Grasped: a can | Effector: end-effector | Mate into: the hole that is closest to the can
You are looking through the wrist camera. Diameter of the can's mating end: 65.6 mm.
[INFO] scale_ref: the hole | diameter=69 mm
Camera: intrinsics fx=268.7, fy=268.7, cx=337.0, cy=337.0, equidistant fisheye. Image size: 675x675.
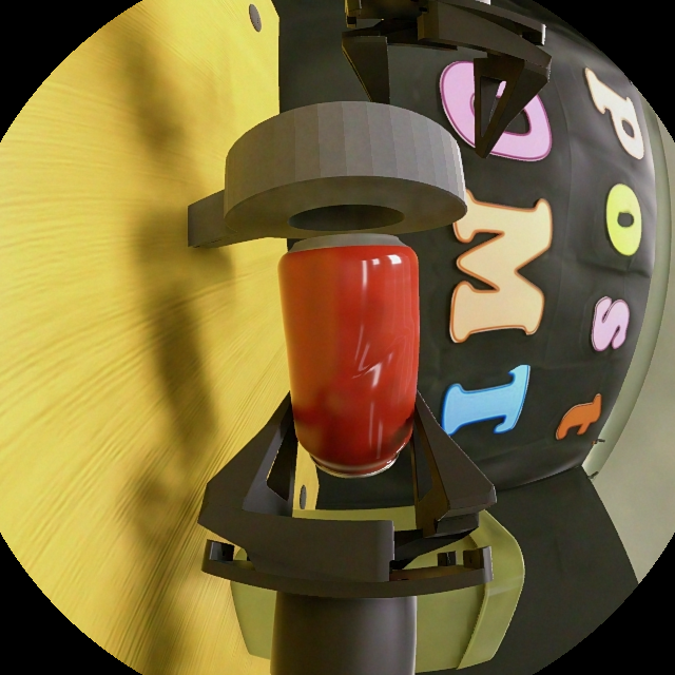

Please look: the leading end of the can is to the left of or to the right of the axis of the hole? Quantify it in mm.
left, 1 mm
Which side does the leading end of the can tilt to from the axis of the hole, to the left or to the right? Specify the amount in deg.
0°
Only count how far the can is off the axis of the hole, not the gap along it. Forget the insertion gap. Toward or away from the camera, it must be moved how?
Away from the camera
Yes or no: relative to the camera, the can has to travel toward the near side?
No
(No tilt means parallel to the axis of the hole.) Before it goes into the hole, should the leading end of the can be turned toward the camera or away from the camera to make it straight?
away
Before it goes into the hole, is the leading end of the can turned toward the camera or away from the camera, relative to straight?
toward
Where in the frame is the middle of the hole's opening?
x=346, y=220
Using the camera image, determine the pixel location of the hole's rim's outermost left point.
x=288, y=224
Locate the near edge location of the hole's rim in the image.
x=345, y=204
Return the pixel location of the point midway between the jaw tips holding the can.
x=352, y=394
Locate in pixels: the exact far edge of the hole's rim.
x=346, y=230
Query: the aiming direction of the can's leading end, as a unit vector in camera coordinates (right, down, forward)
[-0.05, -0.97, -0.26]
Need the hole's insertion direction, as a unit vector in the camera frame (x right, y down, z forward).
[-0.05, -0.98, -0.21]
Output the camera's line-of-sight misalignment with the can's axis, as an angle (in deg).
84°
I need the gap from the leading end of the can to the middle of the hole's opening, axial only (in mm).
17 mm
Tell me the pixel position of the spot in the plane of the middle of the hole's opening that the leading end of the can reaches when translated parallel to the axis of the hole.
x=344, y=205
